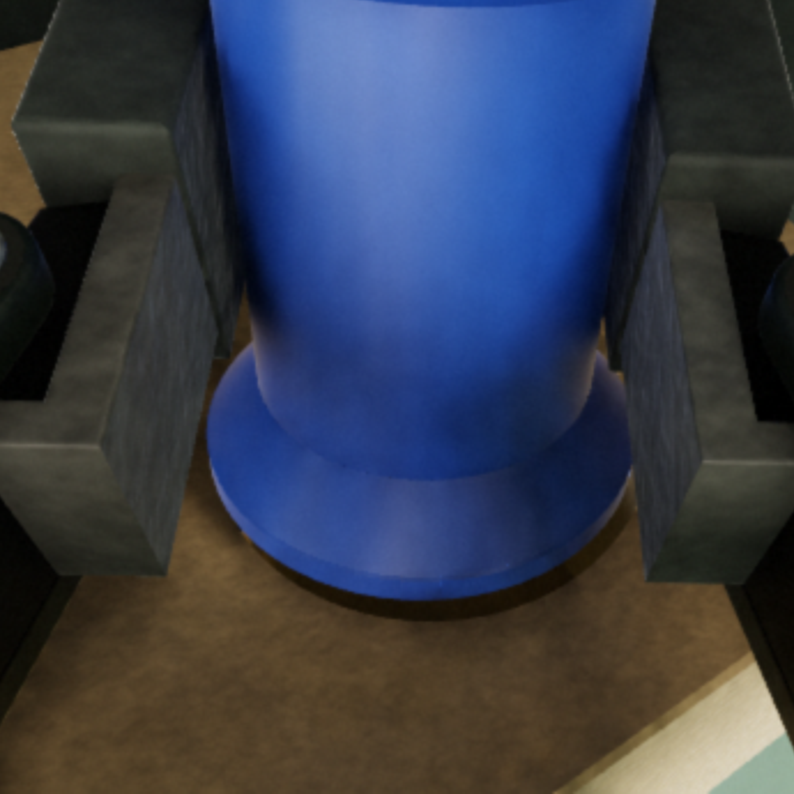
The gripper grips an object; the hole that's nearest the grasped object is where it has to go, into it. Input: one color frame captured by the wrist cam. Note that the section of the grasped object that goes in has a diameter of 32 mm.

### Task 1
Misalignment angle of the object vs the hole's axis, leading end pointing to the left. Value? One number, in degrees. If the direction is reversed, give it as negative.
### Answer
1
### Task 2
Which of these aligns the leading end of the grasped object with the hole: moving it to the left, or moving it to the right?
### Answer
Right
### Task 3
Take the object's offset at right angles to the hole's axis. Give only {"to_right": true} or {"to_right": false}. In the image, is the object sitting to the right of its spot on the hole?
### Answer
{"to_right": false}
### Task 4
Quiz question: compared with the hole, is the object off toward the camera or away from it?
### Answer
Toward it
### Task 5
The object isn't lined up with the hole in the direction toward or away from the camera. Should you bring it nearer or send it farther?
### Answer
Farther
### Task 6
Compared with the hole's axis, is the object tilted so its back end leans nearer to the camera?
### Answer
No
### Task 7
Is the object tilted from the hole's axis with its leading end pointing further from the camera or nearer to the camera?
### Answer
Nearer
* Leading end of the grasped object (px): (425, 429)
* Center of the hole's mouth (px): (435, 420)
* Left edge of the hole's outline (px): (215, 422)
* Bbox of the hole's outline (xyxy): [214, 270, 650, 620]
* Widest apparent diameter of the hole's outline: 436 px
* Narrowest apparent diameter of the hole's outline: 349 px
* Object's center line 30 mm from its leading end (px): (434, 53)
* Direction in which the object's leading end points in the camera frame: [-0.07, 0.77, 0.63]
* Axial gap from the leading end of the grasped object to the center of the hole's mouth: 3.2 mm
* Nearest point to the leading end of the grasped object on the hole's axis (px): (435, 395)
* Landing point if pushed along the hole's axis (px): (425, 454)
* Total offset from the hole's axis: 3.5 mm
